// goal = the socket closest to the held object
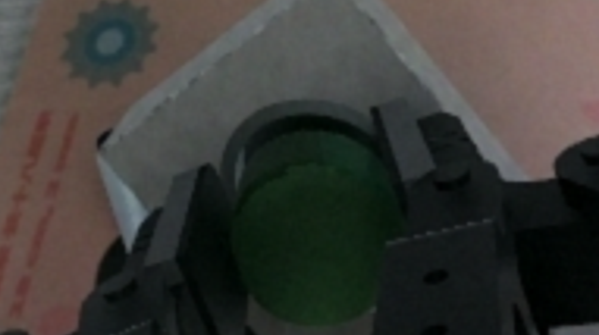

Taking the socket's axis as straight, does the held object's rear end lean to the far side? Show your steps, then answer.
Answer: If it were straight, the held object would be seen about 27° from end-on
It's seen about 23° from end-on
Its rear end leans 27 - 23 = 4° to the near side, so its leading end points to the far side
Answer: No
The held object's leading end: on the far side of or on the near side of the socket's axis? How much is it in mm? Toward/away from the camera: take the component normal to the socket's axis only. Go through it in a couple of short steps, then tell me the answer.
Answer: Leading end at [314, 204], socket at [314, 189]
Gap along the axis ≈ 2.8 mm
Pushed straight in, it lands at [315, 197]
Its miss has a component of 8.3 px to the far side
Scale that way ≈ 4.84 px/mm
Offset = 8.3 / 4.84 = 1.7 mm
Answer: 1.7 mm to the far side
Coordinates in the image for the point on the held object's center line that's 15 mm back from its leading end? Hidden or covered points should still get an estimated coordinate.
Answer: [316, 240]
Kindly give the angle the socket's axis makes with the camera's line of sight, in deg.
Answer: 26
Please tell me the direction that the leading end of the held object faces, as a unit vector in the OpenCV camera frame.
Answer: [0.05, -0.18, 0.98]
